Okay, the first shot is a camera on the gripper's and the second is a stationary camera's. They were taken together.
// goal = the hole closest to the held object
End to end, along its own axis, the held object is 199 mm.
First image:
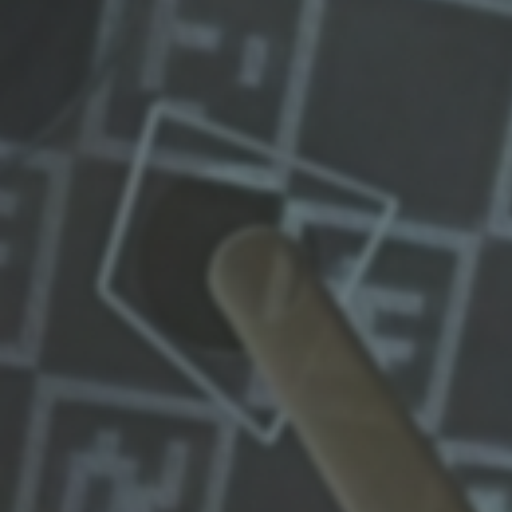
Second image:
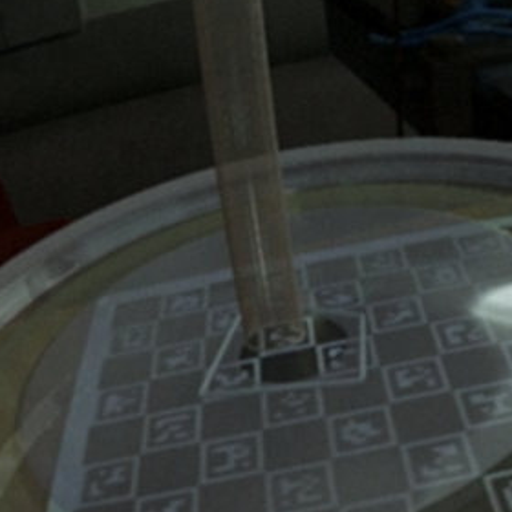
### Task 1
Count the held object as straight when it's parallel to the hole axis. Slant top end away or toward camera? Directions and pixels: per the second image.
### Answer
toward
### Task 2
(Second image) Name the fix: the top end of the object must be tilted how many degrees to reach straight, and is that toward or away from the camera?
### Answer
6 degrees toward the camera
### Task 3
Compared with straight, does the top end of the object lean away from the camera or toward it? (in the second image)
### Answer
away
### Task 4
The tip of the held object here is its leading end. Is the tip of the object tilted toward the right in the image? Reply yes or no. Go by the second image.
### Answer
no
